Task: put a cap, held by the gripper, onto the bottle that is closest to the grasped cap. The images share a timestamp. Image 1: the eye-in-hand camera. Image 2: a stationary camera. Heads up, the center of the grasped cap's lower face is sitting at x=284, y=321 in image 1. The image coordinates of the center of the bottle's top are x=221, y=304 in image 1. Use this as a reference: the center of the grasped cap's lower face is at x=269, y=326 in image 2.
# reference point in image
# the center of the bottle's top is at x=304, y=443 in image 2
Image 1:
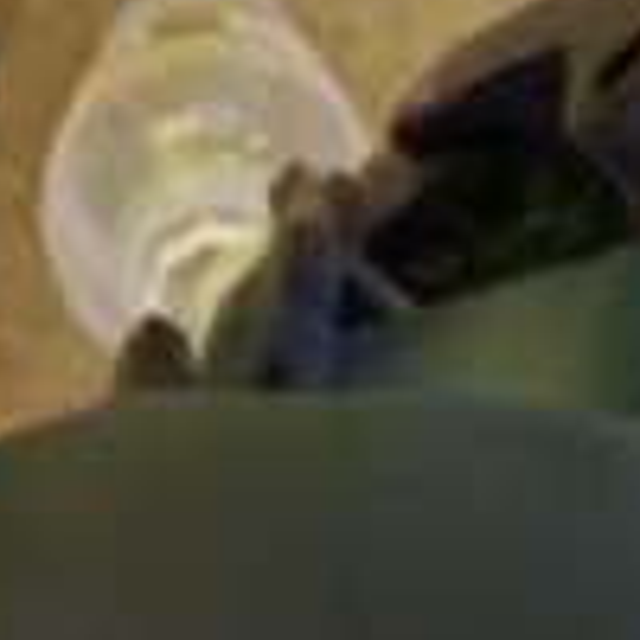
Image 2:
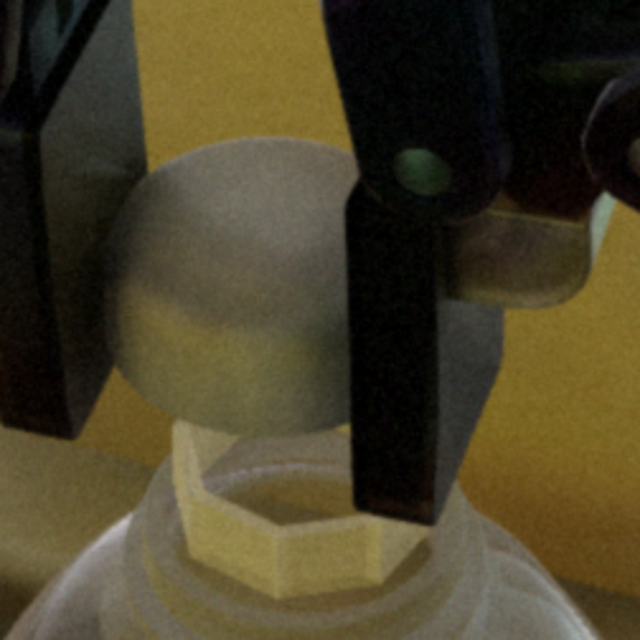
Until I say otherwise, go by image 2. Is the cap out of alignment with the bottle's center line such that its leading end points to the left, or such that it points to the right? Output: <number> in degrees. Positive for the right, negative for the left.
0
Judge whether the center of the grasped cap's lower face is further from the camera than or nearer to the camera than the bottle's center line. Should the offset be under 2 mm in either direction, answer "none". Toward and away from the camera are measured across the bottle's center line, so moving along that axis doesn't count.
further
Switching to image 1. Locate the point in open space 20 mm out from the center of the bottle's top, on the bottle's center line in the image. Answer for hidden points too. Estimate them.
x=225, y=357
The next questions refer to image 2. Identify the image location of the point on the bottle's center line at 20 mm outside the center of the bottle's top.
x=303, y=268
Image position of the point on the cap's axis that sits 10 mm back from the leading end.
x=269, y=238
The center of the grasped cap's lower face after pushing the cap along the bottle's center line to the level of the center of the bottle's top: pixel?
x=270, y=374
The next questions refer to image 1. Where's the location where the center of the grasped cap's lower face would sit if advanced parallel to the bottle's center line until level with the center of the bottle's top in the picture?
x=281, y=307
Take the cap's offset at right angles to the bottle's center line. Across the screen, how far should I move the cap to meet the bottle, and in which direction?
8.9 mm to the left
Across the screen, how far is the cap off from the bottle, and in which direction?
8.9 mm to the right
